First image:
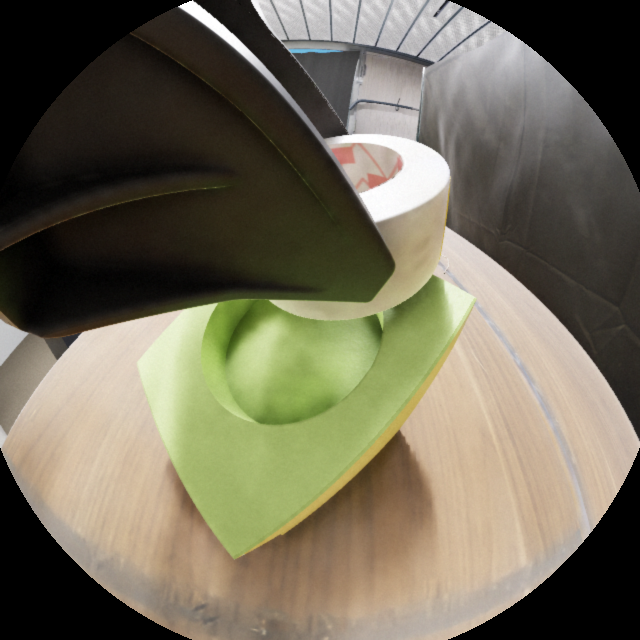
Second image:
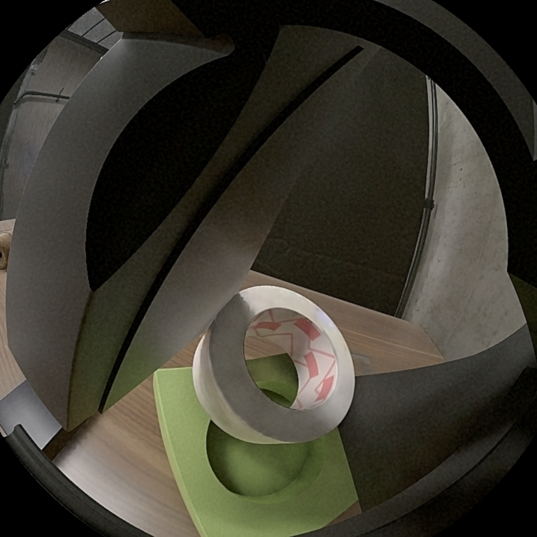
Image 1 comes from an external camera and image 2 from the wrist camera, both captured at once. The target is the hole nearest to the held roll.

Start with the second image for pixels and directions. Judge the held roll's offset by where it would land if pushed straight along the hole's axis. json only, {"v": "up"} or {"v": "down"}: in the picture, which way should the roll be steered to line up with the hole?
{"v": "down"}
